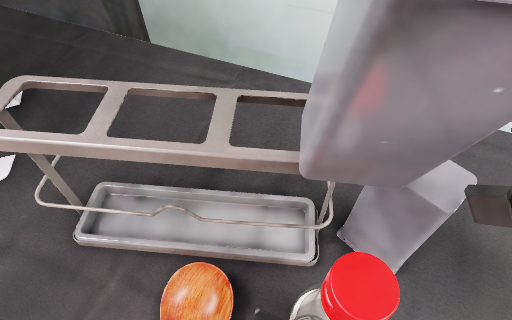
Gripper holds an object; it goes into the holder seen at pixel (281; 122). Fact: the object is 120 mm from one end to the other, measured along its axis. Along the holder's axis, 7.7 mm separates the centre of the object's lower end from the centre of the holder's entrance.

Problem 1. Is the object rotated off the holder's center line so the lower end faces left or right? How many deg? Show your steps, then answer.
Lower end at [352, 147]
50 mm back along its center line: [390, 97]
If it were straight, that would be at [379, 73]
The difference has a component of 13.0 px right
At about 2.49 px/mm, that's 13.0 / 2.49 = 5.2 mm
Its top leans asin(5.2 / 50) = 6° that way, so its lower end points left
Answer: Left, 6°
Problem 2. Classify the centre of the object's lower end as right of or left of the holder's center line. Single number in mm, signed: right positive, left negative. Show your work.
Lower end at [352, 147], holder at [281, 122]
Gap along the axis ≈ 7.7 mm
Pushed straight in, it lands at [349, 156]
Its miss has a component of 72.8 px right
Scale that way ≈ 1.69 px/mm
Offset = 72.8 / 1.69 = 43.1 mm
Answer: 43.1
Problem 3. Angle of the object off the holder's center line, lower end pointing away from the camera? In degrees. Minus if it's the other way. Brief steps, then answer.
Lower end at [352, 147]
50 mm back along its center line: [390, 97]
If it were straight, that would be at [379, 73]
The difference has a component of 18.8 px towards the camera
At about 1.49 px/mm, that's 18.8 / 1.49 = 12.6 mm
Its top leans asin(12.6 / 50) = 15° that way, so its lower end points away from the camera
Answer: 15
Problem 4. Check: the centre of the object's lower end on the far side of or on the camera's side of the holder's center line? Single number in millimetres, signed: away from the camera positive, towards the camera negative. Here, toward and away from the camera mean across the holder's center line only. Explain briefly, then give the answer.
Lower end at [352, 147], holder at [281, 122]
Gap along the axis ≈ 7.7 mm
Pushed straight in, it lands at [349, 156]
Its miss has a component of 20.4 px towards the camera
Scale that way ≈ 1.24 px/mm
Offset = 20.4 / 1.24 = 16.5 mm
Answer: -16.5
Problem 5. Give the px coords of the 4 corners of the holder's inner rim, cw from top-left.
[237, 94], [330, 100], [333, 154], [227, 146]
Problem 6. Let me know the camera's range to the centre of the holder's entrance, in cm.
20.2 cm
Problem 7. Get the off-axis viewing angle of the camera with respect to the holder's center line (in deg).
45°
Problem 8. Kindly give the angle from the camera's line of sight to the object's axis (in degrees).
30°
